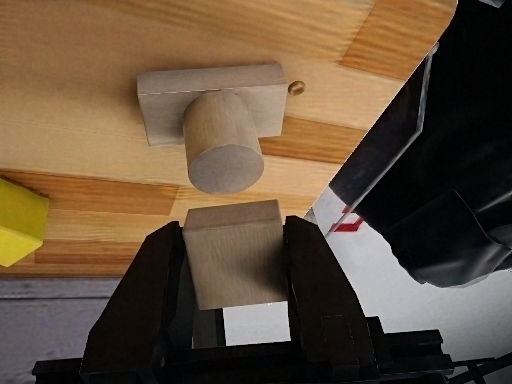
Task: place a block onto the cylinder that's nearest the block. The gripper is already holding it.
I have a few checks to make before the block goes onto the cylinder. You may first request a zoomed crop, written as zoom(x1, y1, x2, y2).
zoom(100, 50, 350, 300)
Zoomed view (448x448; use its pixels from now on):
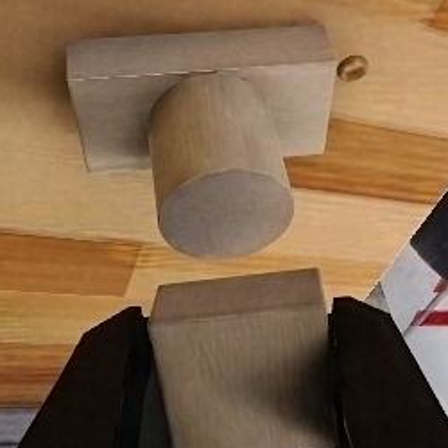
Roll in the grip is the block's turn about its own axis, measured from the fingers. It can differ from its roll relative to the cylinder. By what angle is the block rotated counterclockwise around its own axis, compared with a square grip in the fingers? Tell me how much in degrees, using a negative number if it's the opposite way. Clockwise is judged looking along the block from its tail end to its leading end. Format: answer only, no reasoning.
2
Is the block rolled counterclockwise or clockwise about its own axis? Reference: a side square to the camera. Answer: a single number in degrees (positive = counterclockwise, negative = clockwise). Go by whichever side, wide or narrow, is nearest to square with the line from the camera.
9
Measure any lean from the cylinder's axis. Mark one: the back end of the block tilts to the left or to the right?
left
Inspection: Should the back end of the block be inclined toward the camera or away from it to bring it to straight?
The back end should be inclined 29° away from the camera.
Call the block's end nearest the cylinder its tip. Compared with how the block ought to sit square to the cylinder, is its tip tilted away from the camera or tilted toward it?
Away from the camera
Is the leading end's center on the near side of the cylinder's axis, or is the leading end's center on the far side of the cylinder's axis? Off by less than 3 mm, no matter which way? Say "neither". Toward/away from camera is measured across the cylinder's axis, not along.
neither
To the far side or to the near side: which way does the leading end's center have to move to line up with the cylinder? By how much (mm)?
2.4 mm to the near side
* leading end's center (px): (248,346)
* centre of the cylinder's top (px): (227,218)
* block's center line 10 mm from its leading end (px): (247,375)
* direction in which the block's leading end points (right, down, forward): [-0.02, -0.40, 0.91]
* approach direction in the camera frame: [-0.18, -0.78, 0.60]
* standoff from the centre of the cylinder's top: 30.3 mm
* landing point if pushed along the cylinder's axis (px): (226,226)
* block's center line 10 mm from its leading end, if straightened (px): (257,393)
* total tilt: 30°
